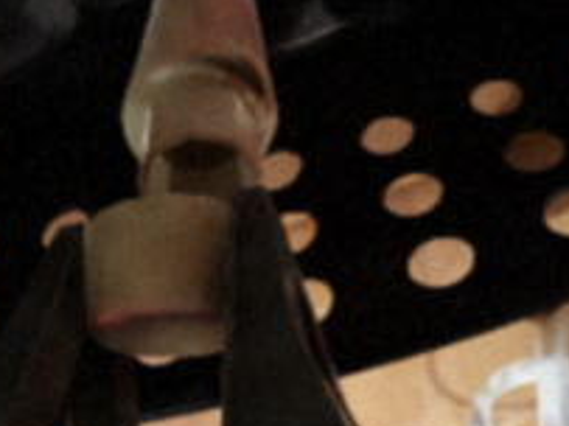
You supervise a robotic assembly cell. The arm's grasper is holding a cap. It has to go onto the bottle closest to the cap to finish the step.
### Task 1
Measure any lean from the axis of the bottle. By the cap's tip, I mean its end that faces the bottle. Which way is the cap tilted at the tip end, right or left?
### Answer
Left
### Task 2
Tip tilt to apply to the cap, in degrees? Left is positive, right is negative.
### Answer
-4.2°
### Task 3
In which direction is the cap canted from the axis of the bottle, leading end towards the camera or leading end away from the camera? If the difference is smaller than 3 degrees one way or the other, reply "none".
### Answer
Towards
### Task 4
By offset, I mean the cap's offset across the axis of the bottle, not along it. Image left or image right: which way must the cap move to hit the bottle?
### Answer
Image right
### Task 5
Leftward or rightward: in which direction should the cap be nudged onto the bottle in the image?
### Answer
Rightward
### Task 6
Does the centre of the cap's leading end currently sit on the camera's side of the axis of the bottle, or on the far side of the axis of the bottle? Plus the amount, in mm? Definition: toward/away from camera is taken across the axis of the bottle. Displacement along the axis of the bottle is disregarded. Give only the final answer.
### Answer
0.2 mm to the far side
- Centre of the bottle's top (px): (199, 182)
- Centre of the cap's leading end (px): (166, 227)
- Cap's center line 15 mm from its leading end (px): (170, 310)
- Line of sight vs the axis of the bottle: 36.9 degrees
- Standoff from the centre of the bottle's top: 12.6 mm
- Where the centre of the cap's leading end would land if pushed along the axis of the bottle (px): (168, 182)
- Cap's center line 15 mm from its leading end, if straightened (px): (163, 289)
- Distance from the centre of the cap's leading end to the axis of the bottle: 5.5 mm
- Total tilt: 24.6 degrees
